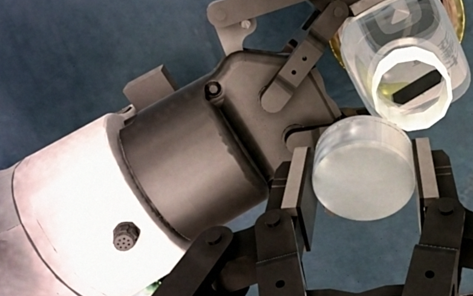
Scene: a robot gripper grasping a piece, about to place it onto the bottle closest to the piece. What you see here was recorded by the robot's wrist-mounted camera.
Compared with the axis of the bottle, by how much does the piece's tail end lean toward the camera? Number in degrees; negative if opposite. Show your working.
Leading end at (364, 156)
10 mm back along its center line: (364, 171)
If it were straight, that would be at (364, 168)
The difference has a component of 3.4 px away from the camera
At about 2.19 px/mm, that's 3.4 / 2.19 = 1.6 mm
Its tail end leans asin(1.6 / 10) = 9° that way, so its leading end points toward the camera
Answer: -9

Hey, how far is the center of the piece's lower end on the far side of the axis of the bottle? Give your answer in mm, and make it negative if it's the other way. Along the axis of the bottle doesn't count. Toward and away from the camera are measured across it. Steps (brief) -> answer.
Leading end at (364, 156), bottle at (412, 94)
Gap along the axis ≈ 20.3 mm
Pushed straight on, it lands at (365, 134)
Its miss has a component of 36.0 px away from the camera
Scale that way ≈ 2.06 px/mm
Offset = 36.0 / 2.06 = 17.5 mm
Answer: 17.5

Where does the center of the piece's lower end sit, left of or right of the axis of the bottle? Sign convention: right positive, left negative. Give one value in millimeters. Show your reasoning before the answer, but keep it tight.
Leading end at (364, 156), bottle at (412, 94)
Gap along the axis ≈ 20.3 mm
Pushed straight on, it lands at (365, 134)
Its miss has a component of 50.0 px left
Scale that way ≈ 2.25 px/mm
Offset = 50.0 / 2.25 = 22.2 mm
Answer: -22.2
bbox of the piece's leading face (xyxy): [315, 115, 413, 192]
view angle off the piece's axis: 38°
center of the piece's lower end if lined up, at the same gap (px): (415, 113)
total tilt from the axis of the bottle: 9°
